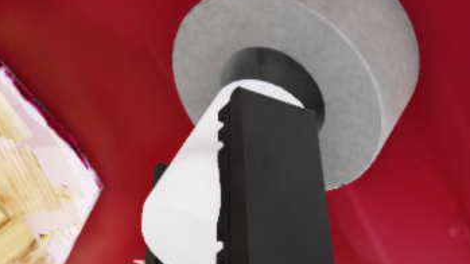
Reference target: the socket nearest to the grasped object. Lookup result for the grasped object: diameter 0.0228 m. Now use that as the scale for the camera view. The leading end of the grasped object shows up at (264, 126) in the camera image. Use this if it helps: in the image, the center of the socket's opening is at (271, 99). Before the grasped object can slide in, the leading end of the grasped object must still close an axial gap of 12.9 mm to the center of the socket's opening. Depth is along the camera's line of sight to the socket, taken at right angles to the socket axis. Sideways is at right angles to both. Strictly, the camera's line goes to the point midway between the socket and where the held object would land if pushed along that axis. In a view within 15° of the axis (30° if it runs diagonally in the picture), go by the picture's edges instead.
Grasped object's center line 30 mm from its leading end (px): (196, 237)
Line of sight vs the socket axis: 44 degrees
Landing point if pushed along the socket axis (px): (292, 92)
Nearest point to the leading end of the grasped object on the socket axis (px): (242, 132)
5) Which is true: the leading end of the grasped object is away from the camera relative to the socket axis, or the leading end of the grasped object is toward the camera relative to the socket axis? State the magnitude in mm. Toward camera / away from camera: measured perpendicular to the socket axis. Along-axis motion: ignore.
Toward, 5.6 mm
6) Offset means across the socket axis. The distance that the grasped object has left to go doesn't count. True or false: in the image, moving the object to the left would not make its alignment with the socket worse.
True
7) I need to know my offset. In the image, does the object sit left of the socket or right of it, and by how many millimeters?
Right of it, 2.5 mm
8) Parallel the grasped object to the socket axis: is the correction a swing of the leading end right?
Yes
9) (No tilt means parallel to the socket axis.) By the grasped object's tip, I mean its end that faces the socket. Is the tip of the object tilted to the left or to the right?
The tip is tilted to the left.
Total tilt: 6 degrees
